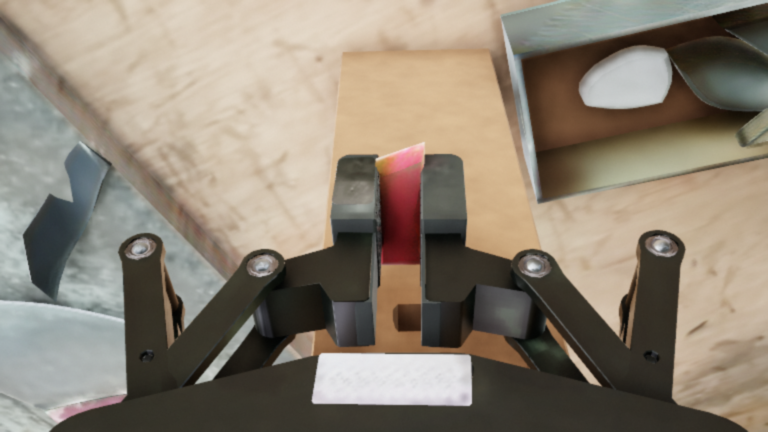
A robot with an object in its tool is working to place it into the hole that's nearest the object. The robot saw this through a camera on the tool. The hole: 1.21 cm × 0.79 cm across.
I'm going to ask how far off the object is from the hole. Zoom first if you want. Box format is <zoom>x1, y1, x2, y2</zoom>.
<zoom>260, 120, 520, 380</zoom>
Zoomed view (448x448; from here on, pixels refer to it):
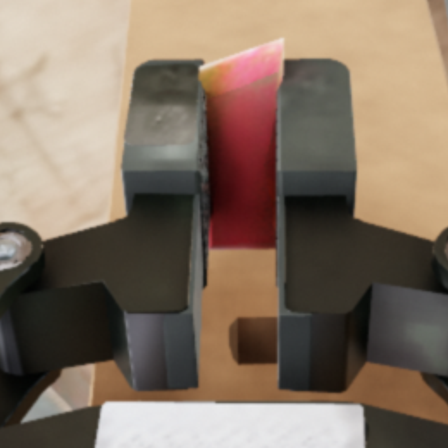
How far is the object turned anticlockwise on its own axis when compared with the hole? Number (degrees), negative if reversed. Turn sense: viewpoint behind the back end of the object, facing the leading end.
-2
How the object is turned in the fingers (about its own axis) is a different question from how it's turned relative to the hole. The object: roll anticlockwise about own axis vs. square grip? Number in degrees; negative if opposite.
0
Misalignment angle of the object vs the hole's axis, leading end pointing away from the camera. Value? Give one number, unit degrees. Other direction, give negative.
-2
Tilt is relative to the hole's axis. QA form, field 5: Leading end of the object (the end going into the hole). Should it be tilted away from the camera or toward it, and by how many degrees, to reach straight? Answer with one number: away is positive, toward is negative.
2°
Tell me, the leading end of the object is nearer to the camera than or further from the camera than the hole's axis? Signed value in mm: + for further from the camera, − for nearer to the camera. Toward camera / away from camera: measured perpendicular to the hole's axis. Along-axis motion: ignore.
4
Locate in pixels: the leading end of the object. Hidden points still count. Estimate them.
(243, 244)
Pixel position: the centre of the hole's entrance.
(278, 339)
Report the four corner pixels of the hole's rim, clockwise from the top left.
(228, 317), (325, 315), (330, 362), (229, 364)
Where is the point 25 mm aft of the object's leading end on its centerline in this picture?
(239, 63)
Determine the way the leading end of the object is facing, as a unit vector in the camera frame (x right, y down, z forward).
[0.03, 0.81, 0.59]
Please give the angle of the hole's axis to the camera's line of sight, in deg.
44°
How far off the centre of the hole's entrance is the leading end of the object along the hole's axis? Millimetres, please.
12 mm
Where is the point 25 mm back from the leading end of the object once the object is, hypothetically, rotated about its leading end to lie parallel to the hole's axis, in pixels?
(241, 69)
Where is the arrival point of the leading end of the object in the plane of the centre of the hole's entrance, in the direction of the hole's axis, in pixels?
(244, 314)
